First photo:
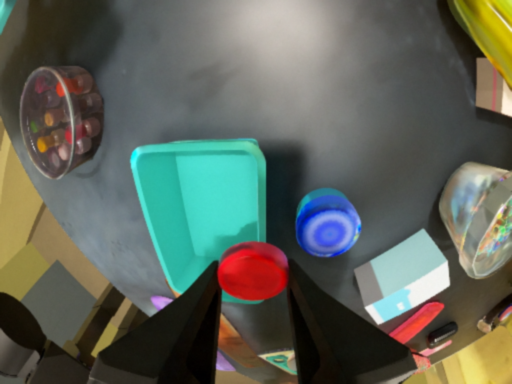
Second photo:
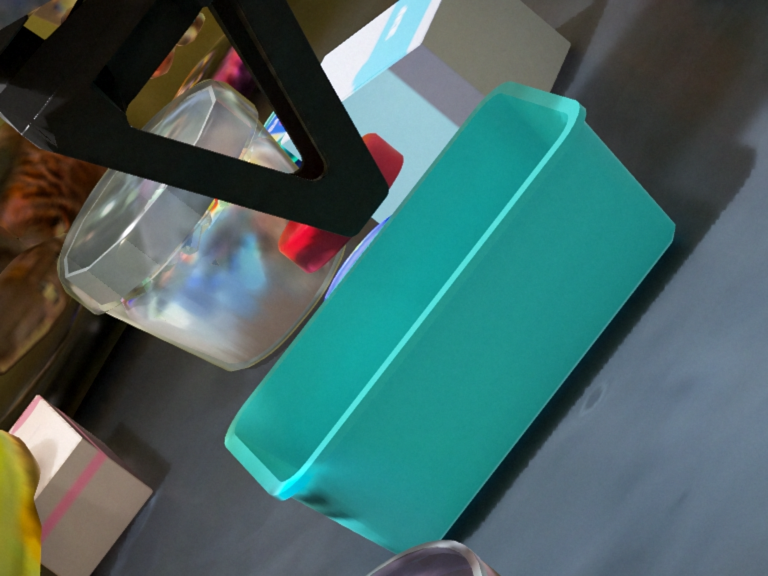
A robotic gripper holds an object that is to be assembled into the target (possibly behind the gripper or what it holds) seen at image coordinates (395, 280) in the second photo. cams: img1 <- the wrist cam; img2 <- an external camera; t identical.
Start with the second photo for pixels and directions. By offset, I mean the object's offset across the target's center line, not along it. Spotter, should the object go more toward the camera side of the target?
Yes
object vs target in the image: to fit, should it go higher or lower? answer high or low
low
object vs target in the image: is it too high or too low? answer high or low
high
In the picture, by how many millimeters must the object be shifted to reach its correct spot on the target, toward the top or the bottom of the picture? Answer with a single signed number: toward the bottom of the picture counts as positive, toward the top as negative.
+6 mm
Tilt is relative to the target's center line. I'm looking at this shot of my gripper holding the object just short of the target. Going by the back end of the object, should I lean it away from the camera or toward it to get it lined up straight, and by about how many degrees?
Toward the camera, 7°
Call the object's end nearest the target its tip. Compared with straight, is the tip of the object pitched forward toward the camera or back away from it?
The tip is pitched forward toward the camera.
